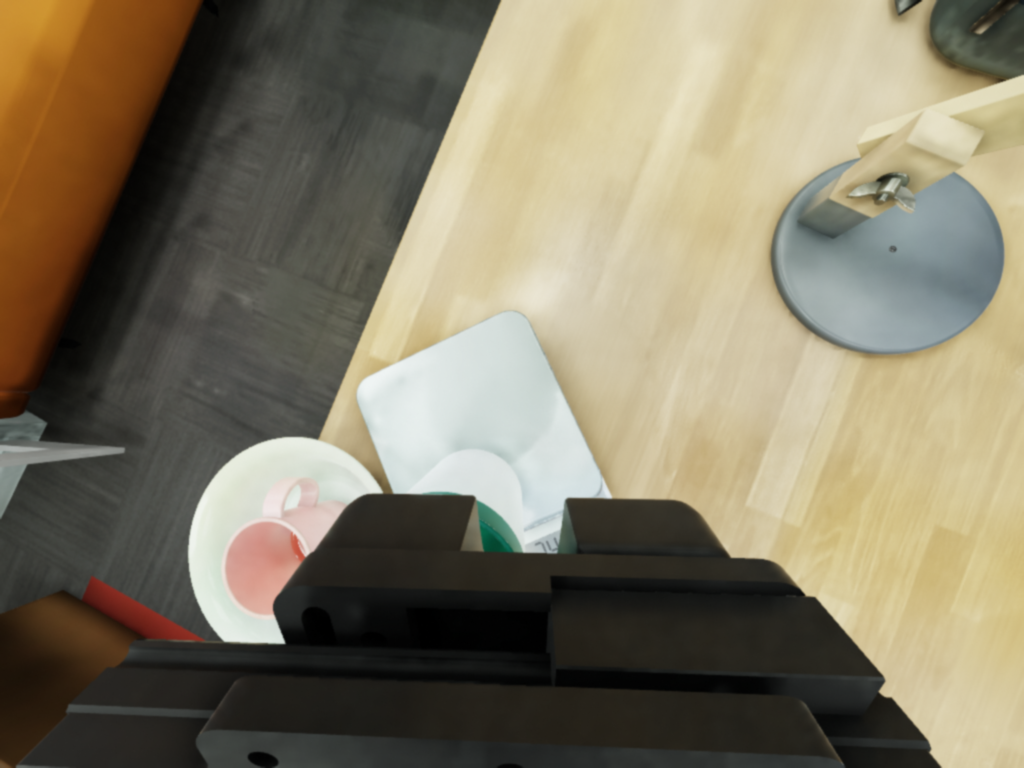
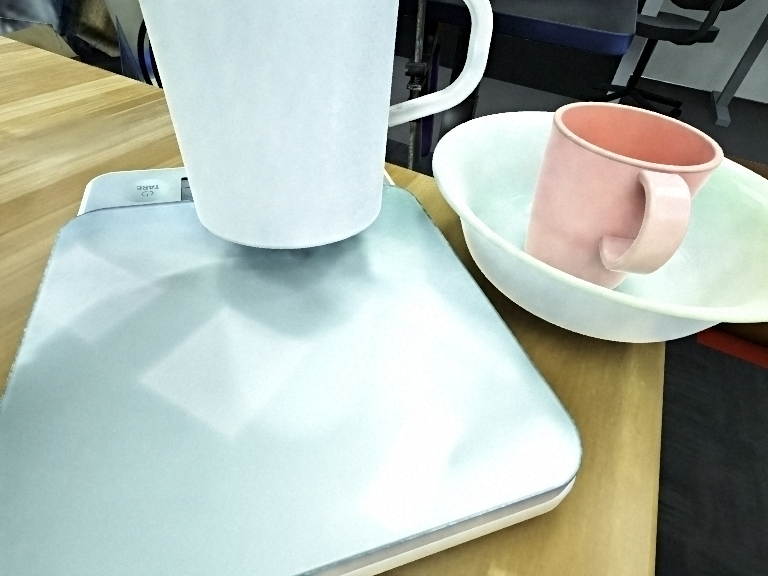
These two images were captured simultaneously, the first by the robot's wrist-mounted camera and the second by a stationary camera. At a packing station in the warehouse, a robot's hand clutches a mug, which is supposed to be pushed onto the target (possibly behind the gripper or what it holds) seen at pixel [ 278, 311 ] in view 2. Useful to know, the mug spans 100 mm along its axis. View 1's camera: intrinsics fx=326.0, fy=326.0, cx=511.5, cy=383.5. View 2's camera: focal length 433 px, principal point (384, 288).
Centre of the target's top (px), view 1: (473, 436)
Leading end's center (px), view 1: (474, 495)
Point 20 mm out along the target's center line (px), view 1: (466, 439)
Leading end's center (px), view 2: (292, 207)
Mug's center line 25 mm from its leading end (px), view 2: (286, 139)
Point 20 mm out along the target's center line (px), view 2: (273, 264)
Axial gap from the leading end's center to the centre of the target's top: 15.7 mm
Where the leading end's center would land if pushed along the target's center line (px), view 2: (294, 241)
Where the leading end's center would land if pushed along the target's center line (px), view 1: (478, 489)
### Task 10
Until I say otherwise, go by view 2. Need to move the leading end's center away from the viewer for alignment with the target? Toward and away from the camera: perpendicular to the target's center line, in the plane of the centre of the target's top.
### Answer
No
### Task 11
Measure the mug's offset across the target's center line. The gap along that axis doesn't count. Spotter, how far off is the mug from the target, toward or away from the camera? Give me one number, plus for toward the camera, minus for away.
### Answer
-37.9 mm
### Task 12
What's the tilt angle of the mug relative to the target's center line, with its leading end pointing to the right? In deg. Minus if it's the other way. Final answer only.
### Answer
1
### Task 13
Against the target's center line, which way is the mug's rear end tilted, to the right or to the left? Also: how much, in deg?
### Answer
1 degree left
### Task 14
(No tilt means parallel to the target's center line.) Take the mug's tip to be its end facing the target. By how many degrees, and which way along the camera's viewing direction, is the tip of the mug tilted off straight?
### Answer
8° toward the camera
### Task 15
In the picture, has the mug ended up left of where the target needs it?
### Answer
No
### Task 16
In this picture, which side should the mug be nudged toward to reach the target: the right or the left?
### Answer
It should be nudged toward the left.
